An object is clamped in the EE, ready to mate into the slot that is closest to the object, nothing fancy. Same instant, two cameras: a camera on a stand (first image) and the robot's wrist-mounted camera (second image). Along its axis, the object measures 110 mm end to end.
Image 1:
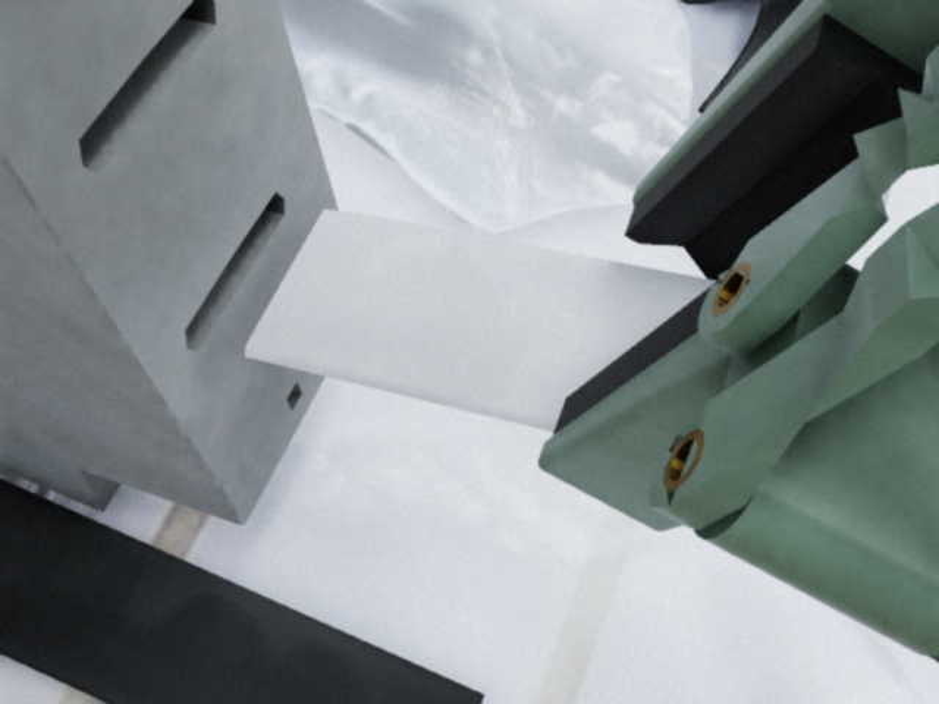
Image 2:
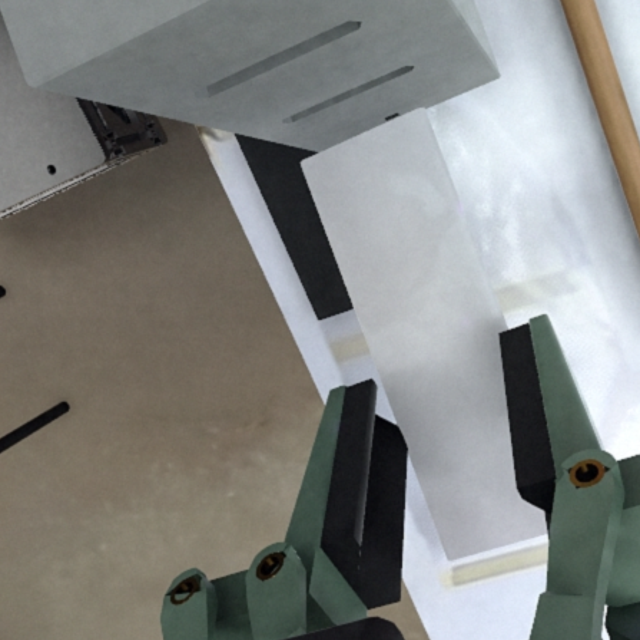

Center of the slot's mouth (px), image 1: (237, 268)
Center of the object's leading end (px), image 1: (288, 279)
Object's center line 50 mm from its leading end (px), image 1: (546, 334)
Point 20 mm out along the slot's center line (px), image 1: (331, 293)
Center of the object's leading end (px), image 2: (360, 135)
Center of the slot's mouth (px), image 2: (346, 95)
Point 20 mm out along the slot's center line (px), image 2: (372, 168)
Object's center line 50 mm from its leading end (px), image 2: (428, 318)
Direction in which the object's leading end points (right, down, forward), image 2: [-0.35, -0.94, 0.04]
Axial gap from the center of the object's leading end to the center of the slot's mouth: 11.1 mm
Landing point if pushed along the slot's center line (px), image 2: (346, 94)
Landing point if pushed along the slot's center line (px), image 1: (236, 265)
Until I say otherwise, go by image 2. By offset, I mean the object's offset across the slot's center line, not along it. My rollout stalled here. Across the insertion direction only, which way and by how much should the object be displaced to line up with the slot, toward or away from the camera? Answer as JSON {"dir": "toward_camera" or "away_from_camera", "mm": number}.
{"dir": "away_from_camera", "mm": 0.8}
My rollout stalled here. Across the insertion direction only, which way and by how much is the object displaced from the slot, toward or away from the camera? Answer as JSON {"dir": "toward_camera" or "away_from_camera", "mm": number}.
{"dir": "toward_camera", "mm": 0.8}
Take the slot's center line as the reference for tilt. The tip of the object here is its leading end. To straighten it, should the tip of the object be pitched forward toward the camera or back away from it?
The tip should be pitched forward toward the camera.
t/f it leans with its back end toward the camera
true
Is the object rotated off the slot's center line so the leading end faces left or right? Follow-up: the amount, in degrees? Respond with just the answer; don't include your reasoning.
Left, 1°
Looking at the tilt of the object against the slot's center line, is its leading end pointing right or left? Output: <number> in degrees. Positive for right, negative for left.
-1
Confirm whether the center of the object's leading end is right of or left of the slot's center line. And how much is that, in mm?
Left, 0.1 mm
